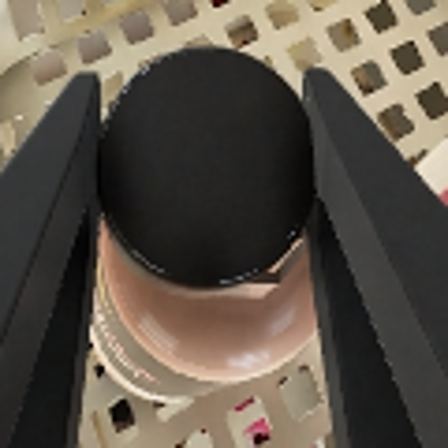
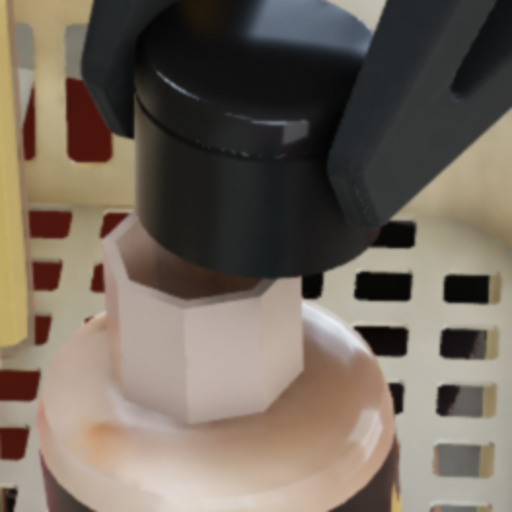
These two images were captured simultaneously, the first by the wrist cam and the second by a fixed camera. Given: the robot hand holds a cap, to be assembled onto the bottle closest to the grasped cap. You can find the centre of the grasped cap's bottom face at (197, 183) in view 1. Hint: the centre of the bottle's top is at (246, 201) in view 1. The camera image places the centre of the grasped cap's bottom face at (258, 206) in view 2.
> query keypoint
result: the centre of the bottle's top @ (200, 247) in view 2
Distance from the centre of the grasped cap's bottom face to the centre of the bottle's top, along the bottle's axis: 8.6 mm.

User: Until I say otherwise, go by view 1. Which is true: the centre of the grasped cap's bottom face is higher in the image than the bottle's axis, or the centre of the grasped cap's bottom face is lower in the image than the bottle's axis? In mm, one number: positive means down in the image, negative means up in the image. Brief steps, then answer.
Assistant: Lower end at (197, 183), bottle at (246, 201)
Gap along the axis ≈ 8.6 mm
Pushed straight on, it lands at (192, 196)
Its miss has a component of 4.4 px up in the image
Scale that way ≈ 7.65 px/mm
Offset = 4.4 / 7.65 = 0.6 mm
Final answer: -0.6

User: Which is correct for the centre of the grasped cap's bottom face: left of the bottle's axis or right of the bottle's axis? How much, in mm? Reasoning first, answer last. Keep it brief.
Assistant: Lower end at (197, 183), bottle at (246, 201)
Gap along the axis ≈ 8.6 mm
Pushed straight on, it lands at (192, 196)
Its miss has a component of 53.9 px left
Scale that way ≈ 6.93 px/mm
Offset = 53.9 / 6.93 = 7.8 mm
Final answer: Left, 7.8 mm

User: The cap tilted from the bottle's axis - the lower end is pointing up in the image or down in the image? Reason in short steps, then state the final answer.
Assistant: Lower end at (197, 183)
10 mm back along its center line: (198, 172)
If it were straight, that would be at (204, 165)
The difference has a component of 6.7 px down in the image
At about 8.59 px/mm, that's 6.7 / 8.59 = 0.8 mm
Its top leans asin(0.8 / 10) = 5° that way, so its lower end points up in the image
Final answer: Up

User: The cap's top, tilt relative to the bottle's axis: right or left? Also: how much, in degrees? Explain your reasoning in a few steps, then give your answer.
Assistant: Lower end at (197, 183)
10 mm back along its center line: (198, 172)
If it were straight, that would be at (204, 165)
The difference has a component of 5.3 px left
At about 7.95 px/mm, that's 5.3 / 7.95 = 0.7 mm
Its top leans asin(0.7 / 10) = 4° that way, so its lower end points right
Final answer: Left, 4 deg
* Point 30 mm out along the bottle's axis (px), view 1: (279, 149)
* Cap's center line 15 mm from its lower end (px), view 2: (269, 85)
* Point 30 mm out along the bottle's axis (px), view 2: (192, 13)
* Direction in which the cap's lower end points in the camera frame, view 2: [-0.03, 0.80, 0.60]
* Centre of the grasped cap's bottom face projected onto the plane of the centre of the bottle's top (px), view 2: (259, 271)

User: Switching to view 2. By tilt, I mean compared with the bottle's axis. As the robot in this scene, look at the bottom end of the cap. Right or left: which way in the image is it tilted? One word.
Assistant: left

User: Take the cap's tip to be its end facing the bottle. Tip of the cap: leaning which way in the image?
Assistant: Left
